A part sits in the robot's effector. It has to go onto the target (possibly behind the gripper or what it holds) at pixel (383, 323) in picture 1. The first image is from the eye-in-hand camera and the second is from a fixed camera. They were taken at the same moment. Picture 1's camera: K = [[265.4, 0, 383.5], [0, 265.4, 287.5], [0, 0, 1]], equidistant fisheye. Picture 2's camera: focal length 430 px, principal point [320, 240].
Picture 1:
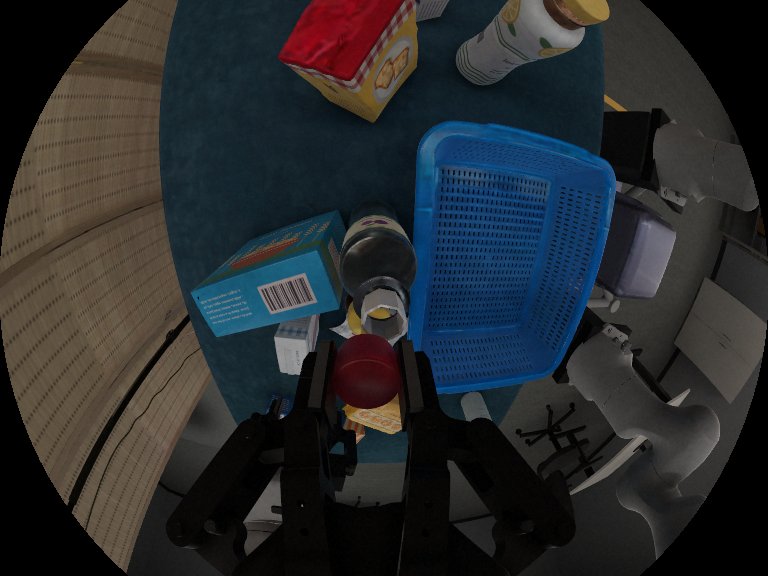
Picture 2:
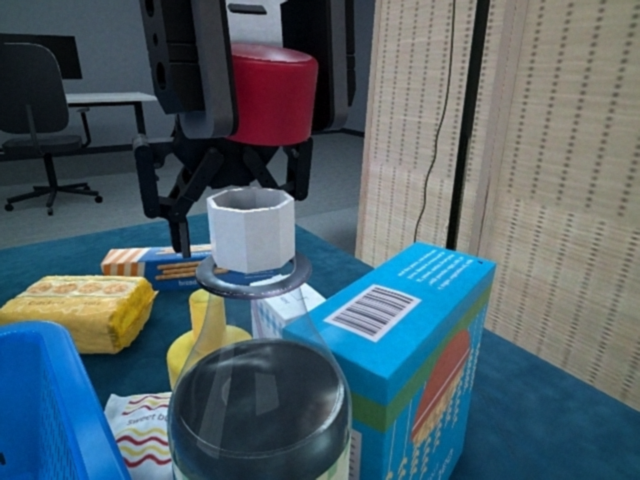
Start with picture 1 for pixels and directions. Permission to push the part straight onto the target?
Not yet. Tilt the part's tail end 11° away from the viewer, pivoting on its leading end. Move the part 9.9 mm to the right and 9.2 mm toward the viewer. Then push it straight on.
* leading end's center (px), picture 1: [366, 360]
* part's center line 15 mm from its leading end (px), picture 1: [366, 378]
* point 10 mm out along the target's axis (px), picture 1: [385, 335]
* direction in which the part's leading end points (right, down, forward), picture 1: [-0.06, -0.28, 0.96]
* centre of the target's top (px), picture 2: [250, 198]
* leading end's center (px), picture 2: [260, 128]
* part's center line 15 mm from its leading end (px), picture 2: [263, 74]
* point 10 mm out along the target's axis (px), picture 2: [248, 163]
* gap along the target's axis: 17.5 mm
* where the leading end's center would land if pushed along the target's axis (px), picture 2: [262, 186]
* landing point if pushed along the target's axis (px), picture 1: [366, 338]
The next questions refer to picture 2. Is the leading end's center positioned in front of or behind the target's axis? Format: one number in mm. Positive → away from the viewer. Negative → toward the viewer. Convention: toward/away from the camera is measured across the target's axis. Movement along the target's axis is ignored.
13.0
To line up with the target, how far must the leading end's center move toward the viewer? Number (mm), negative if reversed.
13.0
